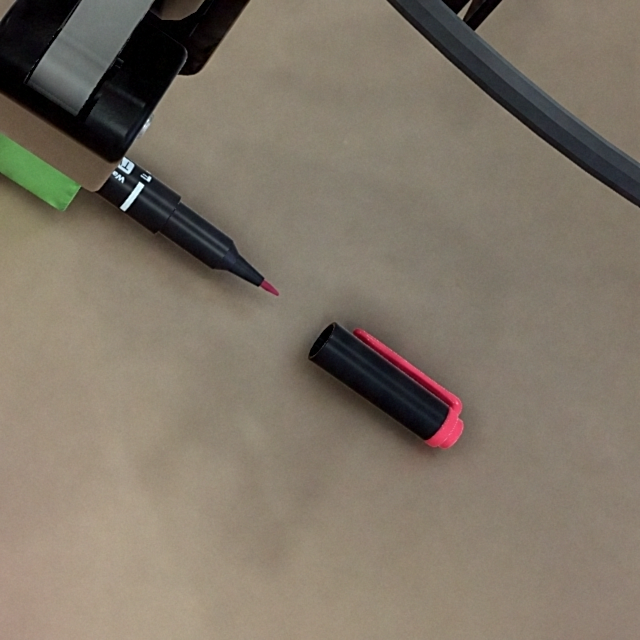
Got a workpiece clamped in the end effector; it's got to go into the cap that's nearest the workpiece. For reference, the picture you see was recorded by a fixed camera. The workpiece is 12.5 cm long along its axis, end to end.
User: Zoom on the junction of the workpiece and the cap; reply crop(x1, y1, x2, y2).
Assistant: crop(170, 200, 400, 430)
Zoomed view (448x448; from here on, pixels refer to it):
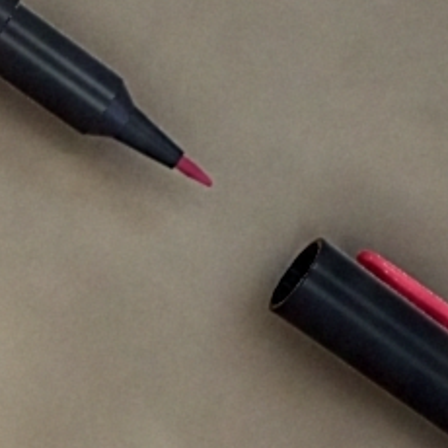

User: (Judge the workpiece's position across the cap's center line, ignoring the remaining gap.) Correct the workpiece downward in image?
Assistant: Yes

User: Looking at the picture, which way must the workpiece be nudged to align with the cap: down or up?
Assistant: Down

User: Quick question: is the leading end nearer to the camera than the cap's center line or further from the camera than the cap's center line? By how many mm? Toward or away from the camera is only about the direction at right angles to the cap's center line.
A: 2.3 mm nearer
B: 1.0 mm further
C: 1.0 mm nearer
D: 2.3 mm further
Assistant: D

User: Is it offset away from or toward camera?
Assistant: Away

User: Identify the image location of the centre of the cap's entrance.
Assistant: (295, 273)

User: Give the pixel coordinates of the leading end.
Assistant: (212, 185)

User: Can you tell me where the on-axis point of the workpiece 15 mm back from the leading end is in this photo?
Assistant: (110, 112)

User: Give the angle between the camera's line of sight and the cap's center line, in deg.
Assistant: 77.4

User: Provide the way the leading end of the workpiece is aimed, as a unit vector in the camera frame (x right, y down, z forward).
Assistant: [0.79, 0.57, 0.22]

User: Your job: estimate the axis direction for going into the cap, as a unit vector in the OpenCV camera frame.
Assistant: [0.79, 0.57, 0.21]

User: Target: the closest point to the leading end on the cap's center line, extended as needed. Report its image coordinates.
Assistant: (201, 206)

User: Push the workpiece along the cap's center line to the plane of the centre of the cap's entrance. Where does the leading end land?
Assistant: (305, 252)
